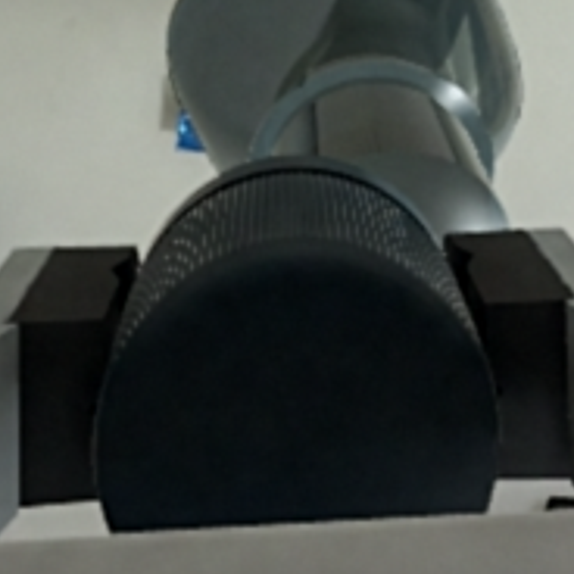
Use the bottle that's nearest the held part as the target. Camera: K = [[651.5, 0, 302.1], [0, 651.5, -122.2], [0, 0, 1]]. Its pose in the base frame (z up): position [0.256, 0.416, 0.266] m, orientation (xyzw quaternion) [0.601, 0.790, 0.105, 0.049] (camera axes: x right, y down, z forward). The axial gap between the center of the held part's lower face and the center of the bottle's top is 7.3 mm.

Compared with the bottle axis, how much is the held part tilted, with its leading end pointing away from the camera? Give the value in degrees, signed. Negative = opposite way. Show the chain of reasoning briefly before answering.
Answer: Leading end at (293, 317)
10 mm back along its center line: (296, 381)
If it were straight, that would be at (297, 401)
The difference has a component of 17.7 px toward the camera
At about 7.59 px/mm, that's 17.7 / 7.59 = 2.3 mm
Its back end leans asin(2.3 / 10) = 13° that way, so its leading end points away from the camera
=> 13

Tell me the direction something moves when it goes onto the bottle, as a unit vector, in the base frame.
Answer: [0.00, 0.00, -1.00]

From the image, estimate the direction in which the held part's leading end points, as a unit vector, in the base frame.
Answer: [0.22, 0.07, -0.97]

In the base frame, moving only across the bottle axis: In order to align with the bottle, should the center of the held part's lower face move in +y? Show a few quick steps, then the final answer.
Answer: Move right ≈ 13.1 mm, along [-0.39, 0.92, 0.00]
Move away from the camera ≈ 1.0 mm, along [0.92, 0.39, 0.00]
y: 13.1 × 0.92 + 1.0 × 0.39 = 12.4 mm
=> Yes

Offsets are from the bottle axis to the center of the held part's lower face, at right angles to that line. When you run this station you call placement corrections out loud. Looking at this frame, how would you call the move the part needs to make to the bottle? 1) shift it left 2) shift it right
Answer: 2

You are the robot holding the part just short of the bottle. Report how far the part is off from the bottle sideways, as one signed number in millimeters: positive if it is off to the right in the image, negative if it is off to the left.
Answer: -13.1 mm

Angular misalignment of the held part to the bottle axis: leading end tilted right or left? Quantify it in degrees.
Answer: 1° left

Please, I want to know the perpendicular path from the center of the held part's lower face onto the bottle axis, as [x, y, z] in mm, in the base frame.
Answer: [-4.2, 12.4, 0.0]

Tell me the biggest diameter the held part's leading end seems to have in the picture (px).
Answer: 331

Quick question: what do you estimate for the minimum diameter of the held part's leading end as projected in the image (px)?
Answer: 319

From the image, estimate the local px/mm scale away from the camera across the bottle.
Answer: 6.4

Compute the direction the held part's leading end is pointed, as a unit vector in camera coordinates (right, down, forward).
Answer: [-0.04, 0.01, 1.00]

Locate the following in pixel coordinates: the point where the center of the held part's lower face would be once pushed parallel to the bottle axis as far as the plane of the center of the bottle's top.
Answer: (291, 268)
